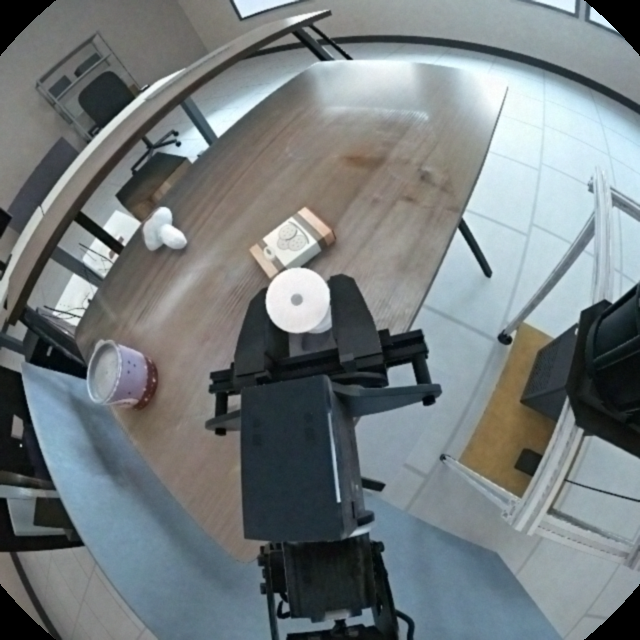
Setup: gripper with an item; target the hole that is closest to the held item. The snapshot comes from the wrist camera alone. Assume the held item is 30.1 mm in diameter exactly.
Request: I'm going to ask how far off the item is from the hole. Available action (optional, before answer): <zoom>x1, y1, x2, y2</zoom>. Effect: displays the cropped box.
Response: <zoom>240, 230, 430, 420</zoom>
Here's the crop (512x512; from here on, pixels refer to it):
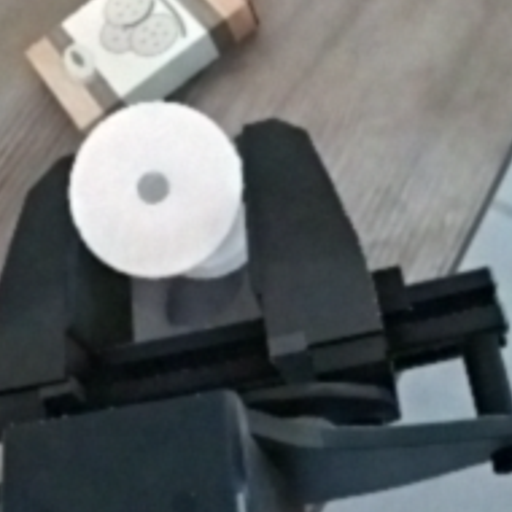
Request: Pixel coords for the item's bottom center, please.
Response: [203, 212]
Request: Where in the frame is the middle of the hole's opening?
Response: [185, 263]
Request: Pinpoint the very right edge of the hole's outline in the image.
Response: [248, 257]
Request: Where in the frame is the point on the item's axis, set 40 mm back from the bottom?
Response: [164, 194]
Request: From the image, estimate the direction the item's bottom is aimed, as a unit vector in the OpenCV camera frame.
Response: [0.16, 0.04, 0.99]
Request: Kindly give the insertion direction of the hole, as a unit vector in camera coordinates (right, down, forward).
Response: [0.28, 0.36, 0.89]
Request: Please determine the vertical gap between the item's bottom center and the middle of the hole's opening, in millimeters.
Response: 10.0 mm
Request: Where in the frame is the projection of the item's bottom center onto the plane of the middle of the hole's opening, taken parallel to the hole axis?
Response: [215, 229]
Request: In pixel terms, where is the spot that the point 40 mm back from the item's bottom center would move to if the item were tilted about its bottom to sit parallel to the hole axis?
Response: [140, 127]
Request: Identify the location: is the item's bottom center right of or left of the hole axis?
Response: right
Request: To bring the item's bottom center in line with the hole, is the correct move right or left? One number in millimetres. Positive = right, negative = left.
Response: -7.4
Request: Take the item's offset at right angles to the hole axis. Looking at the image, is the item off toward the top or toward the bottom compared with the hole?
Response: It's off toward the top of the image.
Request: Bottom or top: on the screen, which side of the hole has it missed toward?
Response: top
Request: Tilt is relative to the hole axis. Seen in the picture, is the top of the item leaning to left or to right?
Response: right
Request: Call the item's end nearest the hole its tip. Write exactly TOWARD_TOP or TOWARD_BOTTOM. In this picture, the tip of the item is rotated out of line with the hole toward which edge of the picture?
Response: TOWARD_TOP
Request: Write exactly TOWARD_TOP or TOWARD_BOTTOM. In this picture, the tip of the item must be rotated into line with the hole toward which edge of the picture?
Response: TOWARD_BOTTOM
